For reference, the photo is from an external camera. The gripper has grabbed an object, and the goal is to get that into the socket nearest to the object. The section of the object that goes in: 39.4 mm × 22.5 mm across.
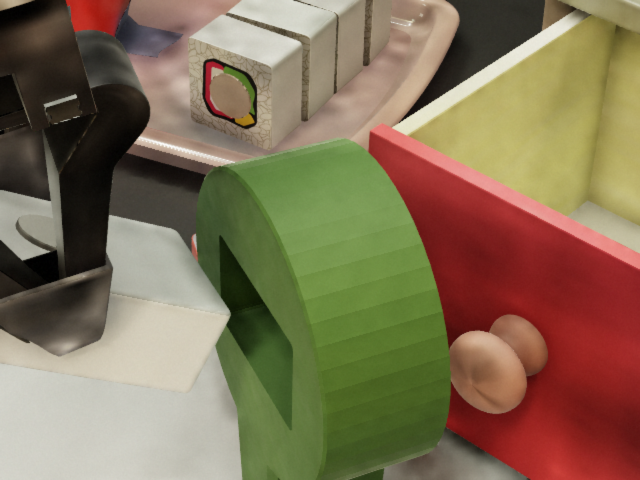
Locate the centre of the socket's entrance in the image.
(254, 330)

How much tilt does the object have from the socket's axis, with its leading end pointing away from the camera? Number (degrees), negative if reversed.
+18

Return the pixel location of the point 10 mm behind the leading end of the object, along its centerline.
(148, 302)

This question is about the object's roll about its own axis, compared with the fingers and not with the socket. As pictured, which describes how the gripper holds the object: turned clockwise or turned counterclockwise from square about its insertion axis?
It's held turned counterclockwise from square.

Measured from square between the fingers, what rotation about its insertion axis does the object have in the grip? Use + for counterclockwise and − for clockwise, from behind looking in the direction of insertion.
6°

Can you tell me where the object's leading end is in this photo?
(186, 310)

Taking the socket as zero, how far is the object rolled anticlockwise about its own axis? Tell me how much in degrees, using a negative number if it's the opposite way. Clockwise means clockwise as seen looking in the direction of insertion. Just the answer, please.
+5

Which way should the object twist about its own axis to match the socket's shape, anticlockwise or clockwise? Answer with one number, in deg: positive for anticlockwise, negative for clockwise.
-5

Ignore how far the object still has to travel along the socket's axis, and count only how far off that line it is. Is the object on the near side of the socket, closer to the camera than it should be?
No

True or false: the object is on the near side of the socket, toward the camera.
False

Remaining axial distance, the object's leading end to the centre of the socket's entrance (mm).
12.3 mm

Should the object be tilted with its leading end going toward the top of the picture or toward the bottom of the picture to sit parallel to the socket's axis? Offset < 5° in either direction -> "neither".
up

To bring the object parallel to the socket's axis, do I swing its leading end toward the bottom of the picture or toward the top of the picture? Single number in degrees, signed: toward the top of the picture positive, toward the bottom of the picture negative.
+23

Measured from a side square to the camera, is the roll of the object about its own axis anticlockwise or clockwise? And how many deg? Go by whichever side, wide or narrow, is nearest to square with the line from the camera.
27° clockwise

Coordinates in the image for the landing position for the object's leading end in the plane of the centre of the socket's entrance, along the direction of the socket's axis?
(235, 296)

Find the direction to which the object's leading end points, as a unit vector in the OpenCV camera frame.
[0.82, 0.20, 0.54]

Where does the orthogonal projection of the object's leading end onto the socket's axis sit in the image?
(204, 345)

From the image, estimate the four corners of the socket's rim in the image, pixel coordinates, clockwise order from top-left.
(219, 232), (292, 346), (291, 433), (221, 316)
